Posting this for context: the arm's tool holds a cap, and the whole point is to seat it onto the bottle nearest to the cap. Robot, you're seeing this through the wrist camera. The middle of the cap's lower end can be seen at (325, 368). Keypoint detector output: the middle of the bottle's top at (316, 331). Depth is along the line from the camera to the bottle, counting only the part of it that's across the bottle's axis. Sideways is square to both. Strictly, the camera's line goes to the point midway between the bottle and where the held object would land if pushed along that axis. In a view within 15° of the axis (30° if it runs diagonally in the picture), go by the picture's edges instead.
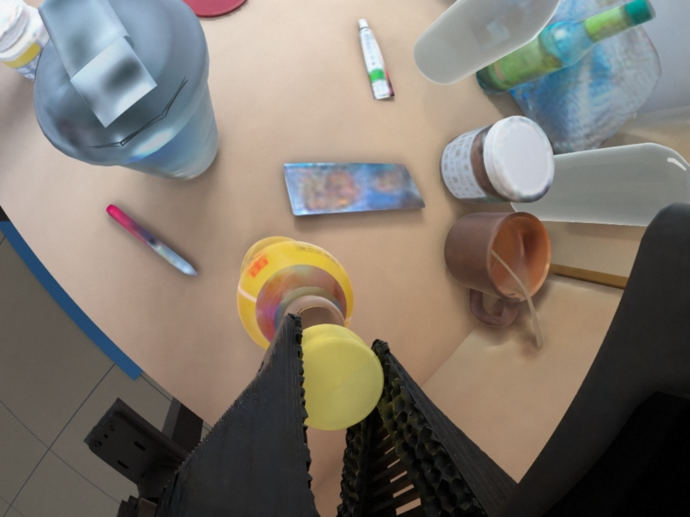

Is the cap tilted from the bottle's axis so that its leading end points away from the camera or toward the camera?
away

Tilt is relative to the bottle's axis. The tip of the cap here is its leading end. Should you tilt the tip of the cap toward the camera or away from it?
toward

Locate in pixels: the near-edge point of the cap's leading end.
(301, 330)

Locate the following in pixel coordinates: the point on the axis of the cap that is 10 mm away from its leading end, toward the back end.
(331, 379)

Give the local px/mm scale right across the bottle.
2.4

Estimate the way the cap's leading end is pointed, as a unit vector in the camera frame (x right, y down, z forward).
[-0.24, -0.02, 0.97]

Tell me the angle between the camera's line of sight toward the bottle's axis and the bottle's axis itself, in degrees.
21°

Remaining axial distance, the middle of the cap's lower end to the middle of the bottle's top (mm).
34.9 mm

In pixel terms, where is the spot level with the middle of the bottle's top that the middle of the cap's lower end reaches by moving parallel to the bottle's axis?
(306, 336)

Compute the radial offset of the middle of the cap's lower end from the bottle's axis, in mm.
4.6 mm
